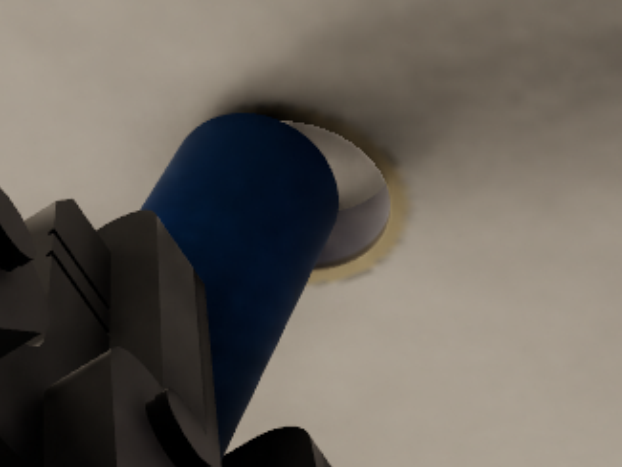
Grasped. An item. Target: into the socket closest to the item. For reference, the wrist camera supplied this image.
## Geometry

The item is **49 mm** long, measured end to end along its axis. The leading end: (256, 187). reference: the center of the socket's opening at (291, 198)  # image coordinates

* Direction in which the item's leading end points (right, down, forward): [0.35, -0.42, 0.84]
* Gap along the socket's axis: 3 mm
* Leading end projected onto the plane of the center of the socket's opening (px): (260, 167)
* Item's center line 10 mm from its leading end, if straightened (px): (239, 262)

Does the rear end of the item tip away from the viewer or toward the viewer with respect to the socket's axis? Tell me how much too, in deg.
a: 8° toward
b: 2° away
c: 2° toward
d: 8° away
a

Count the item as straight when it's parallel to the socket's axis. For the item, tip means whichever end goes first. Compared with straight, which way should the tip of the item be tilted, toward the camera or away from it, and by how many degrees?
Toward the camera, 8°

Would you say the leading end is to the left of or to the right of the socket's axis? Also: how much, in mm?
Left, 3 mm

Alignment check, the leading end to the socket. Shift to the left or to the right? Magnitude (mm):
Right, 3 mm

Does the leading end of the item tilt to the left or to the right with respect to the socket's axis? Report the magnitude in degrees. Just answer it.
Right, 9°

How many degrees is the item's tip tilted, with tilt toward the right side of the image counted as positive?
9°

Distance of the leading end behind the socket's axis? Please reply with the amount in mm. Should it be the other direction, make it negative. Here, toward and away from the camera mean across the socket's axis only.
-3
